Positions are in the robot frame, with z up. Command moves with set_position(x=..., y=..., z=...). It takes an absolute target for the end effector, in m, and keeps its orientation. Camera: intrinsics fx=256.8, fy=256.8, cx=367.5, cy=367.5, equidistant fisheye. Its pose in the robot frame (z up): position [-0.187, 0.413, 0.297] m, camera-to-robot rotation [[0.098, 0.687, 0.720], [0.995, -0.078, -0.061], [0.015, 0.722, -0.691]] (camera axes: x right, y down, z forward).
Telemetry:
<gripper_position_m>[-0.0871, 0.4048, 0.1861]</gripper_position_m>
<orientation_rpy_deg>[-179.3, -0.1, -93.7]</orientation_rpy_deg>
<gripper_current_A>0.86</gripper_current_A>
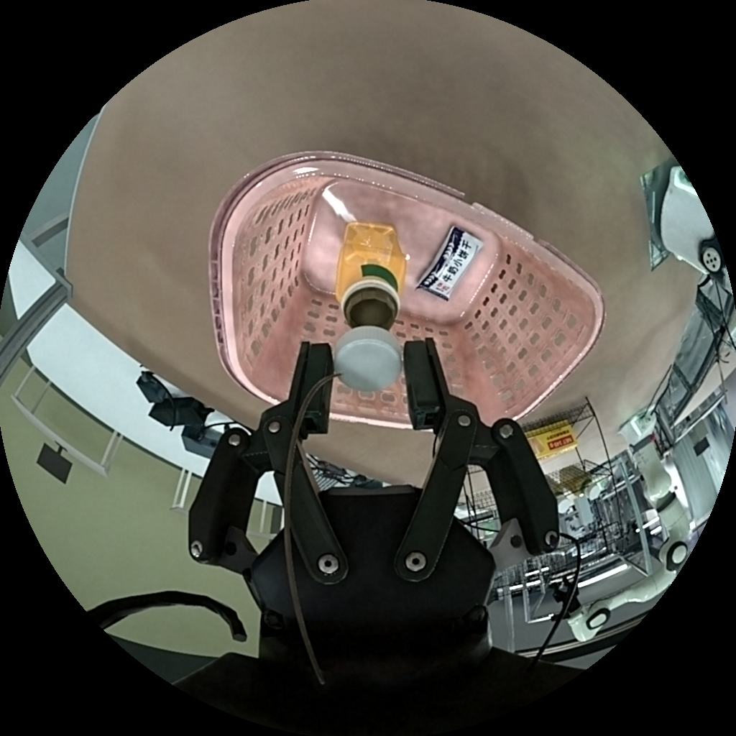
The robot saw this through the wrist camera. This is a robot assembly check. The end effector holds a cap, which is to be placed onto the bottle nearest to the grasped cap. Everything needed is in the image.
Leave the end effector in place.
set_position(x=-0.0871, y=0.4048, z=0.1861)
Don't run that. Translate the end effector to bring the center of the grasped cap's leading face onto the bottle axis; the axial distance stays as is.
set_position(x=-0.0899, y=0.4076, z=0.1861)
